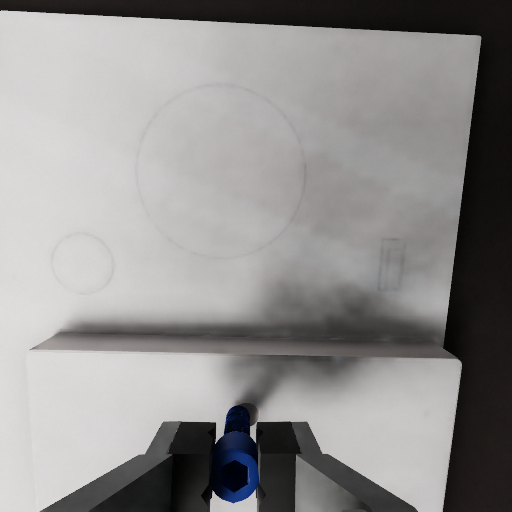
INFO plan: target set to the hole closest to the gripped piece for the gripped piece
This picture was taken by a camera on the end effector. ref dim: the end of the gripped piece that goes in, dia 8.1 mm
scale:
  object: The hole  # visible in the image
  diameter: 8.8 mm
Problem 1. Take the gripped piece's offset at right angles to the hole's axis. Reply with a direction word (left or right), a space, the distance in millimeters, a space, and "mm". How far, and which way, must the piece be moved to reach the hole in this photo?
right 2.9 mm
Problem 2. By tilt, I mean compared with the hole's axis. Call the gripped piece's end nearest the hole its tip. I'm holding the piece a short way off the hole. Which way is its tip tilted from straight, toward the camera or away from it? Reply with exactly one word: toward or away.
away
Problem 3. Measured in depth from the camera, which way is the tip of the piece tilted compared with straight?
Away from the camera
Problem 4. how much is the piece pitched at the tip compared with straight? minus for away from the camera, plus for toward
-11°
